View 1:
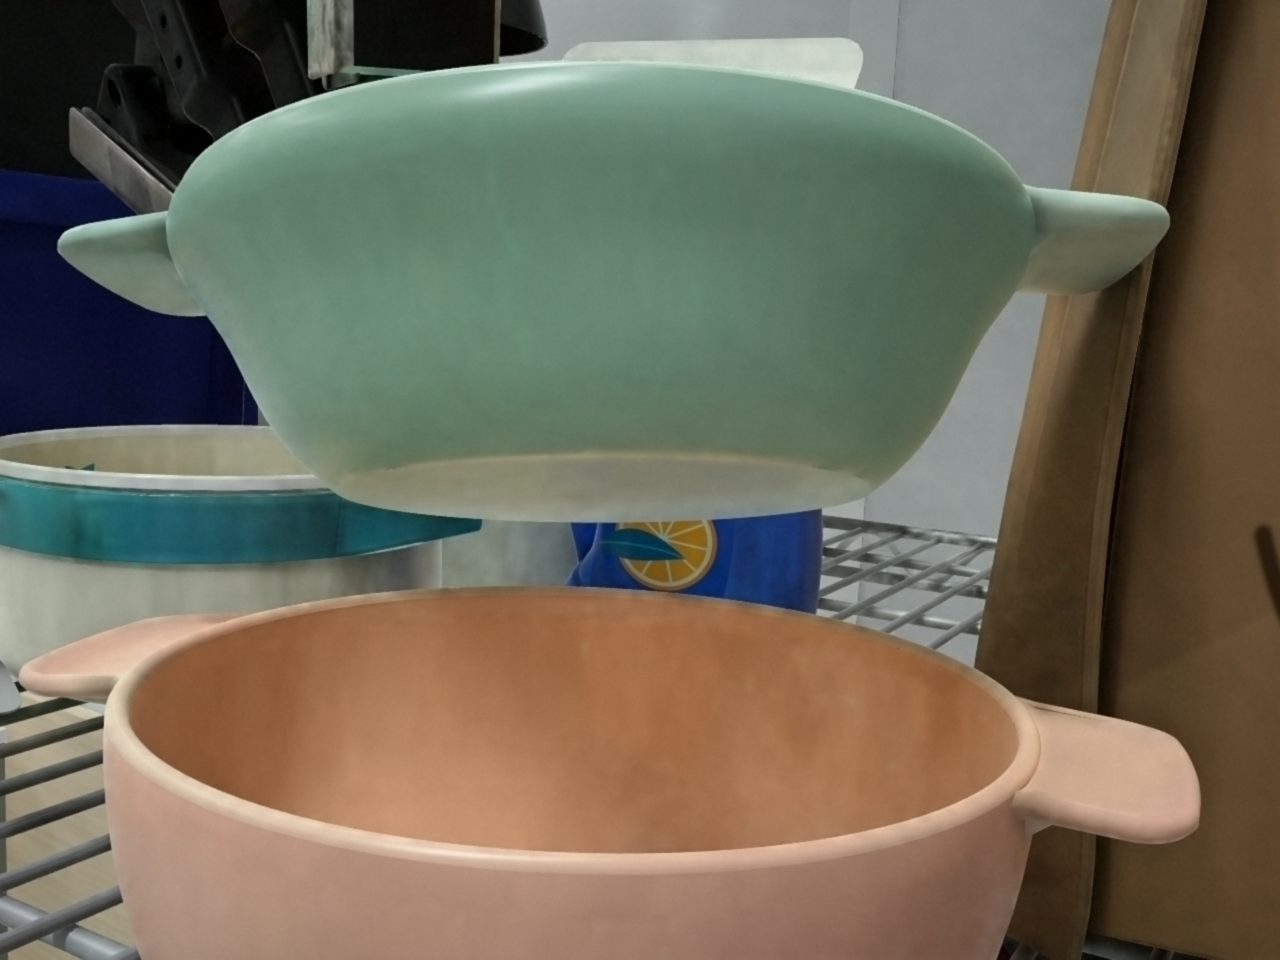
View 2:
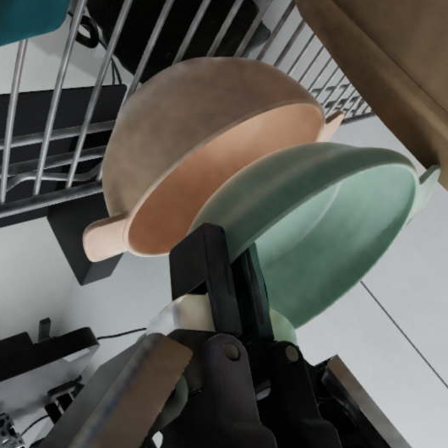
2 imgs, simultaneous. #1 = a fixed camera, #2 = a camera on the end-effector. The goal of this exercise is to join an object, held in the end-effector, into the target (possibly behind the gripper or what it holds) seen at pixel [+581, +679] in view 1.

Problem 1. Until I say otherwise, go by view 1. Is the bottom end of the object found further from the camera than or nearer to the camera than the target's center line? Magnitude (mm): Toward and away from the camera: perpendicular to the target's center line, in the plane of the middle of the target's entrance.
13.4 mm further
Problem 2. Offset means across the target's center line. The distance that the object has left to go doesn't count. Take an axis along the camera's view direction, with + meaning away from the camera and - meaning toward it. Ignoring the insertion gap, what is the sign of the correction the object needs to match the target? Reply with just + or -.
-
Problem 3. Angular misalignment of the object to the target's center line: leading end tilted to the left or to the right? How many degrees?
2.5° right
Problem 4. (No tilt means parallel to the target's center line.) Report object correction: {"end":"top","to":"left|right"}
{"end":"top","to":"right"}
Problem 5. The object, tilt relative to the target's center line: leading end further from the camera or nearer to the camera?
Nearer
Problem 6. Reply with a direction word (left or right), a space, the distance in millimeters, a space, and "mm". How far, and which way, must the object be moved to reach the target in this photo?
left 2.2 mm
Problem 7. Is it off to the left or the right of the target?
right
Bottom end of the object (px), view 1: (605, 496)
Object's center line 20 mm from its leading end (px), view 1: (605, 359)
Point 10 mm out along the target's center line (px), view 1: (584, 607)
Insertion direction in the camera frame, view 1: [-0.05, 0.99, 0.13]
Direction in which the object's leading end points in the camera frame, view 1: [0.00, 0.99, -0.14]
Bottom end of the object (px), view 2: (264, 212)
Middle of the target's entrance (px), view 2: (231, 187)
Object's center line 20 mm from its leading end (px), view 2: (289, 243)
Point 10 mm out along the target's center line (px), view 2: (243, 202)
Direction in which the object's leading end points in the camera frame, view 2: [-0.55, -0.57, 0.61]
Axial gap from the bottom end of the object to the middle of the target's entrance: 23.3 mm
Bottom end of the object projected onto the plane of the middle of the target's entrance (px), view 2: (235, 173)
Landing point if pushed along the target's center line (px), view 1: (598, 653)
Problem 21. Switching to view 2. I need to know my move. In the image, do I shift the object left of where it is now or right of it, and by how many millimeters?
Left of it, 5.1 mm
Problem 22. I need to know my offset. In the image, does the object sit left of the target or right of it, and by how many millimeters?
Right of it, 5.1 mm
